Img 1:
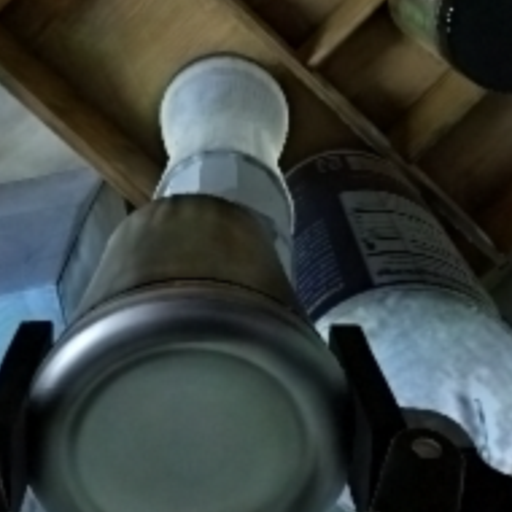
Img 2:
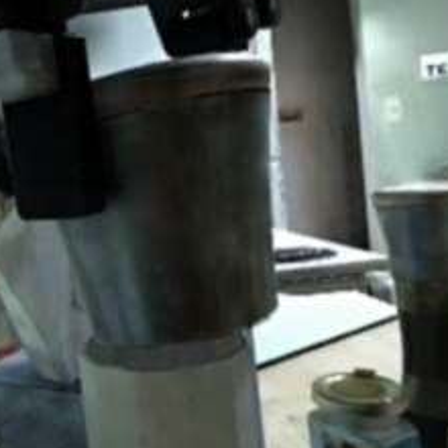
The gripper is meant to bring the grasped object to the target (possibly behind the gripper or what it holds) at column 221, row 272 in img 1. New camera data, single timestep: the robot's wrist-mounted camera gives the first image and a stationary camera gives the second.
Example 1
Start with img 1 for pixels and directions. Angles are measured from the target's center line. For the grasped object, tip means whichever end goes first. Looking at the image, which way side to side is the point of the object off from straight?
Left

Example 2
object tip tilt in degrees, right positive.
-3

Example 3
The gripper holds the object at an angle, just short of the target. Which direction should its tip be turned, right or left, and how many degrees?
Right, 3 degrees

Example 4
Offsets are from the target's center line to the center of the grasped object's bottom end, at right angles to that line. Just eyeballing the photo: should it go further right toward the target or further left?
It should go further right.

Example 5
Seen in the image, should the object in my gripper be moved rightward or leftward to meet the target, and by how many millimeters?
Rightward, 8 mm

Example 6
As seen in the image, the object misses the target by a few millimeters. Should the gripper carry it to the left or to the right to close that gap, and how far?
To the right, 8 mm

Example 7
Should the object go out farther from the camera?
Yes

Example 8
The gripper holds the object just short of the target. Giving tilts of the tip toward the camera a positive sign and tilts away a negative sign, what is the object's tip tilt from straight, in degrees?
+4°
